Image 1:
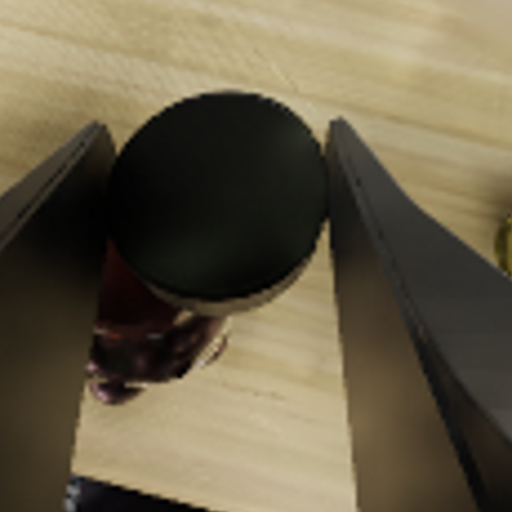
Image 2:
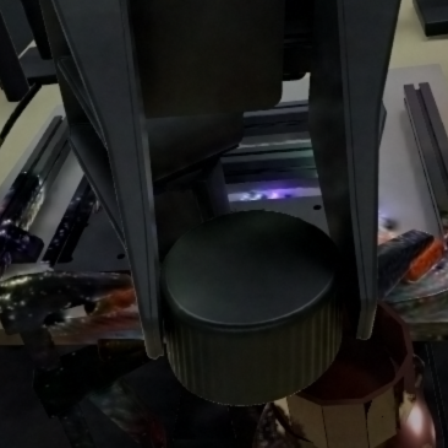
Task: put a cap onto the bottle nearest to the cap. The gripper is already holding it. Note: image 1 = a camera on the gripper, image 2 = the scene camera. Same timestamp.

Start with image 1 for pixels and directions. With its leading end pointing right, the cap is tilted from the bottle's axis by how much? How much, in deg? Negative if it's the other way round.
8
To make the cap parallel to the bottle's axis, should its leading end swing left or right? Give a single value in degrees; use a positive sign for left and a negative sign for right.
8
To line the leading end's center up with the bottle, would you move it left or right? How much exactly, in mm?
left, 18 mm
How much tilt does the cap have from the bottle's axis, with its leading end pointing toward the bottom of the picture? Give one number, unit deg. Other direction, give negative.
-1
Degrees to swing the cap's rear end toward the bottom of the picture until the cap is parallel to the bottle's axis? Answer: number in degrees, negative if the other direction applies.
-1
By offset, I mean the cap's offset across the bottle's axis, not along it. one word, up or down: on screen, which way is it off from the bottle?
up
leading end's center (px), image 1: (220, 213)
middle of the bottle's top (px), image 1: (127, 248)
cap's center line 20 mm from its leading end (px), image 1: (212, 186)
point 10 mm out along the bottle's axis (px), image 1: (125, 237)
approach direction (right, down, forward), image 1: [-0.03, 0.26, 0.96]
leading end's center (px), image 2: (255, 338)
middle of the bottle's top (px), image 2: (337, 343)
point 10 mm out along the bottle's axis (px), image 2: (333, 312)
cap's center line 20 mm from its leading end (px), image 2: (253, 264)
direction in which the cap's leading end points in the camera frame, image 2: [0.06, 0.87, 0.48]
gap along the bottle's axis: 12 mm
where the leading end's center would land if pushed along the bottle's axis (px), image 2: (263, 374)
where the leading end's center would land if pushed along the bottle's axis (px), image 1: (216, 228)
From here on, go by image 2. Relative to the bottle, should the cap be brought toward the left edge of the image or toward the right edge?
It should be brought toward the right edge.
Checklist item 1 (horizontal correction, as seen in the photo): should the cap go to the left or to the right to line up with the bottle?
Right
